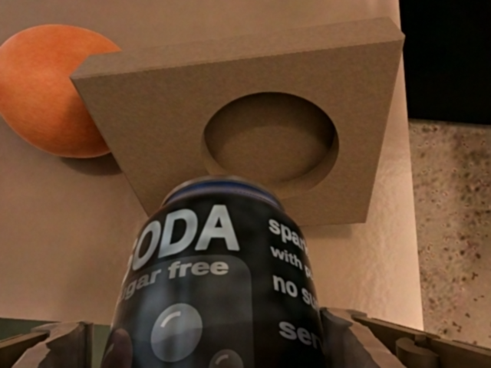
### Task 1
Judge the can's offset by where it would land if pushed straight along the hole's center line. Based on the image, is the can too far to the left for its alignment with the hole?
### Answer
Yes
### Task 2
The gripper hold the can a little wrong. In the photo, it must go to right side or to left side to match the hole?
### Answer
Right side
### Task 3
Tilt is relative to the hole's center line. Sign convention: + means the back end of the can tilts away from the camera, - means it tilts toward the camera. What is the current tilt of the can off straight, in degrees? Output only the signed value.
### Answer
-2.7
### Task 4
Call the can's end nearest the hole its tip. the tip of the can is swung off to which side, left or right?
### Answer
left
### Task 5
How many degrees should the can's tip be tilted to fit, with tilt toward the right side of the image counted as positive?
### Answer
3.5°
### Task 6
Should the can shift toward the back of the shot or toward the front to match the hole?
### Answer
Toward the front
